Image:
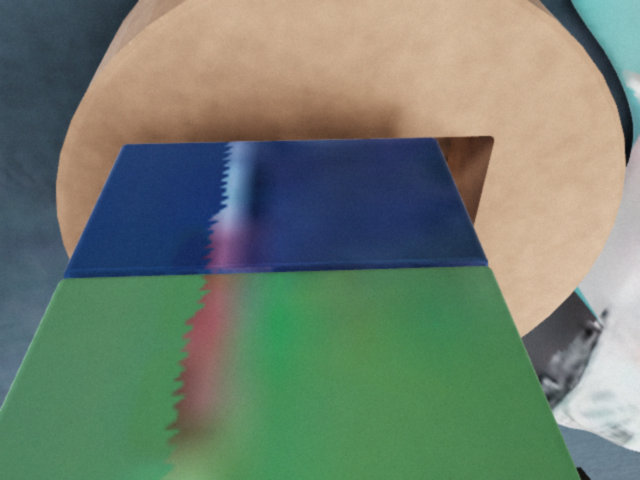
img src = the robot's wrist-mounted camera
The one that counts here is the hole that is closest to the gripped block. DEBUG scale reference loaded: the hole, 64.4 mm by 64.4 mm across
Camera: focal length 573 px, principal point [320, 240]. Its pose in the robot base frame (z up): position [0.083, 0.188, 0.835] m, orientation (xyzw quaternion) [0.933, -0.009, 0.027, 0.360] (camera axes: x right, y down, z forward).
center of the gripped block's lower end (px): [286, 258]
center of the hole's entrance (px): [344, 248]
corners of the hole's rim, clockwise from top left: [198, 144], [495, 135], [449, 324], [229, 334]
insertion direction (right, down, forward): [-0.06, -0.67, 0.74]
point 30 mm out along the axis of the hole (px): [356, 343]
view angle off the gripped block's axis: 40 degrees
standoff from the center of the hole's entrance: 12.4 mm
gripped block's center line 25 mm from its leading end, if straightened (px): [288, 348]
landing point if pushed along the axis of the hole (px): [285, 223]

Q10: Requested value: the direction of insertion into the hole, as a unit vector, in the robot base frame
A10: [0.00, 0.00, -1.00]

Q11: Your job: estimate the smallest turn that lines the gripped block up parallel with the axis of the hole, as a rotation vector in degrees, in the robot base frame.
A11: [4, 1, 0]

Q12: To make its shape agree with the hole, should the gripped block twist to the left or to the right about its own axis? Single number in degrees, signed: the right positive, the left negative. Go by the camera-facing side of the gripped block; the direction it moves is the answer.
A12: 0

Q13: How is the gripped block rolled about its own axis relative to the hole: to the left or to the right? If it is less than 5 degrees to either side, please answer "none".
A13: none

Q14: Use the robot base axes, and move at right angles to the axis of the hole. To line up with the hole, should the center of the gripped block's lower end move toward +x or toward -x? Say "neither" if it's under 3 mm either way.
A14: +x

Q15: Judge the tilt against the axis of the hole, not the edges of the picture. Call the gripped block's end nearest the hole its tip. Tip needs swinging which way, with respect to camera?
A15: Toward the camera.

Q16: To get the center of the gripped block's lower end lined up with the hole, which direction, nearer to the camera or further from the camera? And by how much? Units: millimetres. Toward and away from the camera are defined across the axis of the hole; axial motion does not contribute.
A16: 9.9 mm further

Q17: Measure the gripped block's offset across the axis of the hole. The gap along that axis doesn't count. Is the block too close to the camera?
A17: Yes.

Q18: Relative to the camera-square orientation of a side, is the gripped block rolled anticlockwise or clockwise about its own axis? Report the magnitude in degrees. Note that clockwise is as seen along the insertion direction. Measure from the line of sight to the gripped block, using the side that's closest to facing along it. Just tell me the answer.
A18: 2 degrees anticlockwise

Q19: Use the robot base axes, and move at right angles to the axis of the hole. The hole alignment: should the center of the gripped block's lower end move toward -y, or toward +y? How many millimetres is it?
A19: 9.2 mm -y
